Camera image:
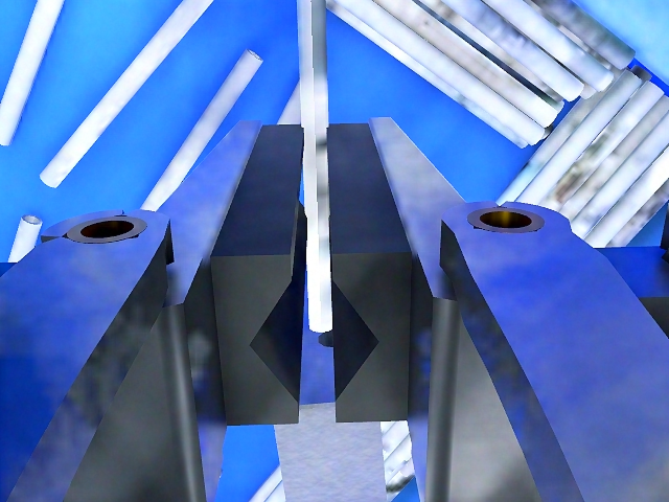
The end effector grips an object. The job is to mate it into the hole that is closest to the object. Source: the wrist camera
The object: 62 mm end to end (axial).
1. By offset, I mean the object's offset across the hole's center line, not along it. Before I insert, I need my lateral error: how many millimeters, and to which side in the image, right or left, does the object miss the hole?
2.6 mm, left

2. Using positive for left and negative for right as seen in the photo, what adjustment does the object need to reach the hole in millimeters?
-2.6 mm

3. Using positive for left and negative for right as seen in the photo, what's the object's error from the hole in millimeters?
+2.6 mm

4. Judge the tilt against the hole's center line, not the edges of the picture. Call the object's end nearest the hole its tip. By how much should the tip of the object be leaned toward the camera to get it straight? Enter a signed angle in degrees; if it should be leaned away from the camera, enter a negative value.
-2°

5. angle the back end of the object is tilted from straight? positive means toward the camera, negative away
-2°

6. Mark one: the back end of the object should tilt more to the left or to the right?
left

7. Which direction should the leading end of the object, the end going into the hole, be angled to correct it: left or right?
right
